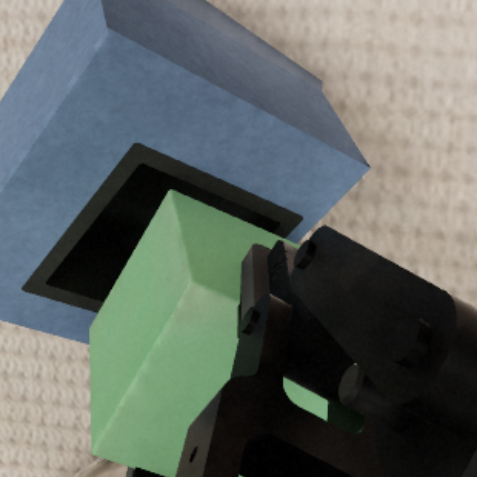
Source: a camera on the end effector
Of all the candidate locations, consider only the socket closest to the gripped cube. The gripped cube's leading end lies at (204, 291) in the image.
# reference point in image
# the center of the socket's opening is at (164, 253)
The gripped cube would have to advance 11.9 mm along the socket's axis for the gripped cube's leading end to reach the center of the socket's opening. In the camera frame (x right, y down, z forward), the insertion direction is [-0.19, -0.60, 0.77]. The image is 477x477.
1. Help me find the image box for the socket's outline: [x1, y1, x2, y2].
[44, 161, 282, 327]
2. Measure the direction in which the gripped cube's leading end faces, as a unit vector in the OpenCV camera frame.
[-0.12, -0.36, 0.93]
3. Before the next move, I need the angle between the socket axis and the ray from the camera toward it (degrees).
47
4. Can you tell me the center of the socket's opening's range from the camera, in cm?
21.1 cm
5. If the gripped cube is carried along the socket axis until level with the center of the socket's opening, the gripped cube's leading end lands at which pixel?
(196, 261)
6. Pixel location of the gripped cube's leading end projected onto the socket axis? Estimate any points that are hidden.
(171, 283)
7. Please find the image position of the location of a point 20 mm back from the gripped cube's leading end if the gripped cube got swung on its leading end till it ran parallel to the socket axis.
(220, 347)
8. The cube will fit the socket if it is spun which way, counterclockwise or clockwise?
clockwise
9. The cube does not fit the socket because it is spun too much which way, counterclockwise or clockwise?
counterclockwise
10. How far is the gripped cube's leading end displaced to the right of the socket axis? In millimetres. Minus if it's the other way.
9
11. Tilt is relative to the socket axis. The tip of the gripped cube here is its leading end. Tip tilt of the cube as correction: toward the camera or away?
As correction, the tip should be tilted 17° toward the camera.
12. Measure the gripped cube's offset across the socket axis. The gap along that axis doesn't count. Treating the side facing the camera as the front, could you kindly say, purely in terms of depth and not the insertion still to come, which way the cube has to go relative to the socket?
Toward the front
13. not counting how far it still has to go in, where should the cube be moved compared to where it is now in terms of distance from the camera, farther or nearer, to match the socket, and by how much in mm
nearer, 7 mm
